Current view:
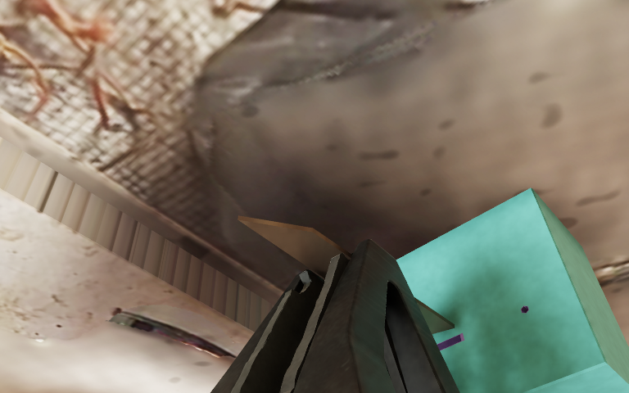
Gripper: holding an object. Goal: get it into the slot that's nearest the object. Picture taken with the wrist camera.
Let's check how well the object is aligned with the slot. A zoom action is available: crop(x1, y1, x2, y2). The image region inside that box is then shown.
crop(380, 293, 480, 393)
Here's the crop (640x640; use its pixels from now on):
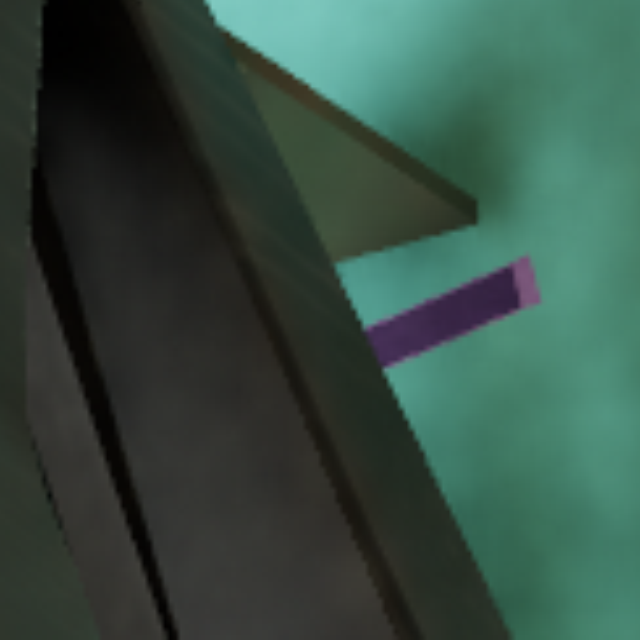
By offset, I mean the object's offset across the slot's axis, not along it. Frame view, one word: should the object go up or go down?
down
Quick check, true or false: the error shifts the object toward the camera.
False
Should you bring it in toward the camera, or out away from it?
In toward the camera
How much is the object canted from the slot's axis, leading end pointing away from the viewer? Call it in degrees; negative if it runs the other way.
1.5
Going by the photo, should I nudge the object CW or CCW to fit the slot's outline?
Nudge it 9.9° CCW.
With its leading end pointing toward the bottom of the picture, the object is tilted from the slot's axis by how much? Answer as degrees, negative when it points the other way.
-2.1
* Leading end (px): (347, 248)
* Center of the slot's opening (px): (375, 348)
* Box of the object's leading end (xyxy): [220, 201, 480, 294]
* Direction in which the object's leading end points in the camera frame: [0.66, 0.49, 0.57]
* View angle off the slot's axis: 39.2°
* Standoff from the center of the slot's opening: 2 mm
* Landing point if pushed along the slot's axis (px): (368, 264)
